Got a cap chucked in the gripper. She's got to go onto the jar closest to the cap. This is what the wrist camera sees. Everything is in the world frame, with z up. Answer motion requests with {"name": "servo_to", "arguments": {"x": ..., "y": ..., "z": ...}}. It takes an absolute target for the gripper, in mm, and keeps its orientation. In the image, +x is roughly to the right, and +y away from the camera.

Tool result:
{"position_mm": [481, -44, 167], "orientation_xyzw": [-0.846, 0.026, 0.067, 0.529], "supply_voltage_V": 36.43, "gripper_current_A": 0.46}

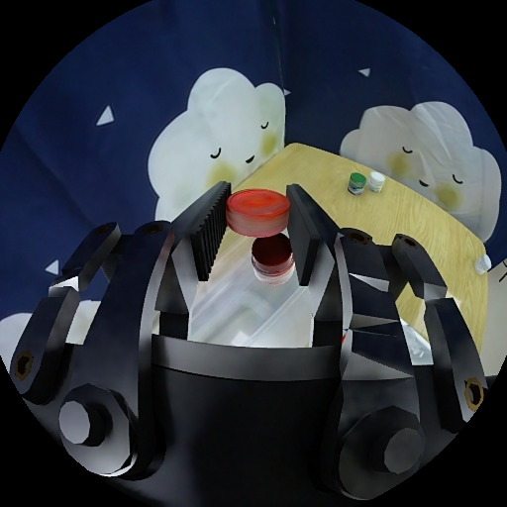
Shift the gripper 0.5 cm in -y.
{"name": "servo_to", "arguments": {"x": 481, "y": -49, "z": 167}}
